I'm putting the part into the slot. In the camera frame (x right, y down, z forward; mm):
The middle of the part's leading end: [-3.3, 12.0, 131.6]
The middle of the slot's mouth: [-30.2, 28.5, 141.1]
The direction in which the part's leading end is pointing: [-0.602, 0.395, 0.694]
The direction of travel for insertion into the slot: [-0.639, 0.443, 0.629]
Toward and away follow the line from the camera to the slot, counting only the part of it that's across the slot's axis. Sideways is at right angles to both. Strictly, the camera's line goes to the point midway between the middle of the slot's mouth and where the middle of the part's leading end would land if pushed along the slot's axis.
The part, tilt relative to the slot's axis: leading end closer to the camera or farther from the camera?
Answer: Farther
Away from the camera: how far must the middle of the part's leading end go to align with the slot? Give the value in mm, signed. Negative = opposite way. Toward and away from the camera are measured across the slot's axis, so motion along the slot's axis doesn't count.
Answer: -12.5
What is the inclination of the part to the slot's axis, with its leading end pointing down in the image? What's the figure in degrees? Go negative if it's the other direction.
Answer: -1
